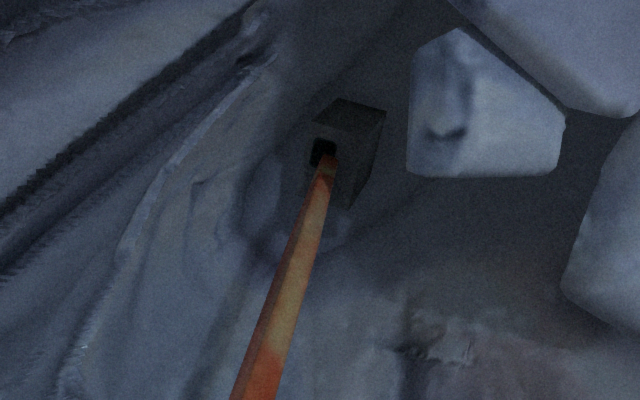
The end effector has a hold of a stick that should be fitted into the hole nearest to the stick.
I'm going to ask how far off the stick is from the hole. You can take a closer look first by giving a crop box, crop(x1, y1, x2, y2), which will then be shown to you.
crop(280, 110, 380, 210)
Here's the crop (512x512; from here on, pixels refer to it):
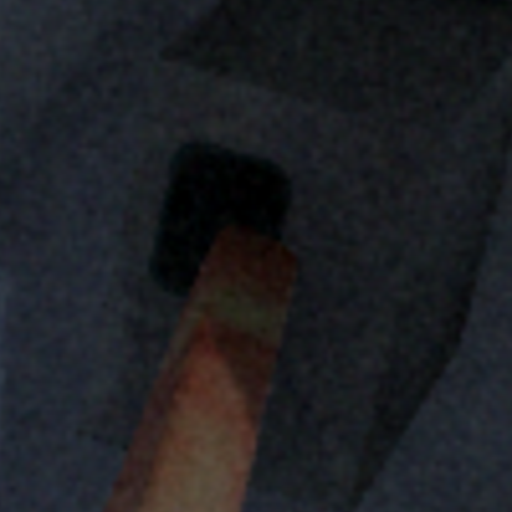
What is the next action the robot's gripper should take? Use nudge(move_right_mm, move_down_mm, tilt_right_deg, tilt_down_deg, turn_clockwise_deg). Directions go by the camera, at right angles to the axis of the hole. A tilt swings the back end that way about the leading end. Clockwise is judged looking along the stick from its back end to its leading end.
nudge(-3.5, -1.4, -8, -4, -17)
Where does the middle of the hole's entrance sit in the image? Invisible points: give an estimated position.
[220, 228]
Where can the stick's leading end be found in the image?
[251, 259]
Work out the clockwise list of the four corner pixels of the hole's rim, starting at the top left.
[182, 144], [288, 175], [257, 311], [153, 280]
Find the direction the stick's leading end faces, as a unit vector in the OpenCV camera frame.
[0.13, -0.40, 0.91]
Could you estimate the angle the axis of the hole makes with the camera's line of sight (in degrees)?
22 deg
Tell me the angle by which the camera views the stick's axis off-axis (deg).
22 deg
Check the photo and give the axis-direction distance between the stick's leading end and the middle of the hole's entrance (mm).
3.4 mm
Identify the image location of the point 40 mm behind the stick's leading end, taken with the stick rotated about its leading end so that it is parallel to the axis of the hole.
[109, 421]
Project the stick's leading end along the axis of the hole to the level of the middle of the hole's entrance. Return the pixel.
[262, 247]
